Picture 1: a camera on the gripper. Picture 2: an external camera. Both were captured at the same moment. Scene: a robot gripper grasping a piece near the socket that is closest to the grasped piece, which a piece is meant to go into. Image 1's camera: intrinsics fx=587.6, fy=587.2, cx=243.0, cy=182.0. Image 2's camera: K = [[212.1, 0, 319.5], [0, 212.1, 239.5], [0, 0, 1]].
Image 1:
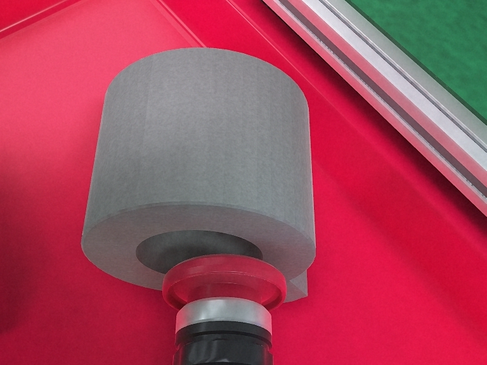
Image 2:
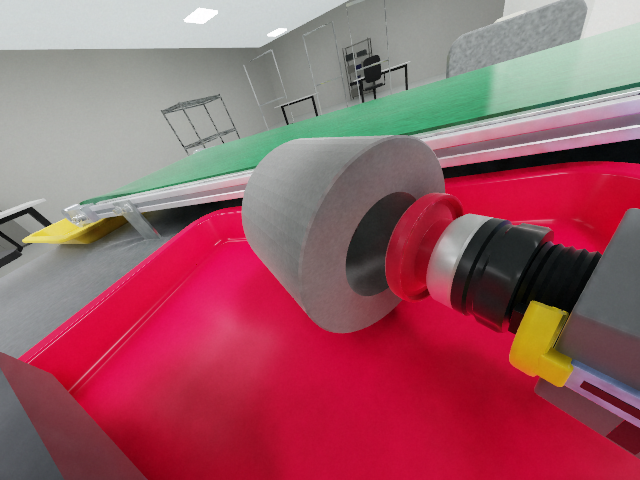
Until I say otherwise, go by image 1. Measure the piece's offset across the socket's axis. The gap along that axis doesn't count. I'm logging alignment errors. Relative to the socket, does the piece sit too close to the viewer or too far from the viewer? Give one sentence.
It sits too far from the viewer.
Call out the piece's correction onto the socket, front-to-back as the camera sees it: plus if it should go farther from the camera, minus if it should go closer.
-2 mm
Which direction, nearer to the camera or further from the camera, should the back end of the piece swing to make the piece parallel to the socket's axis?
further
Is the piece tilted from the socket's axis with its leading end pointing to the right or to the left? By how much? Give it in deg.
left, 1°
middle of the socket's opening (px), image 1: x=199, y=257
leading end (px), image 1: x=224, y=274
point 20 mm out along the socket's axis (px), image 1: x=196, y=317
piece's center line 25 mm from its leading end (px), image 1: x=223, y=351
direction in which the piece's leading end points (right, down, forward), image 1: [0.00, -0.84, 0.55]
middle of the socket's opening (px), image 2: x=387, y=247
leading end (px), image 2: x=414, y=244
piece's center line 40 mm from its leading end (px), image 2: x=574, y=299
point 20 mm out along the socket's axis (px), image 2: x=441, y=272
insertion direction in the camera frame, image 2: [-0.56, -0.34, 0.75]
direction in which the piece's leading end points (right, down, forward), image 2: [-0.56, -0.29, 0.78]
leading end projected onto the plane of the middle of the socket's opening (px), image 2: x=402, y=240
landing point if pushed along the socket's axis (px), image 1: x=225, y=259
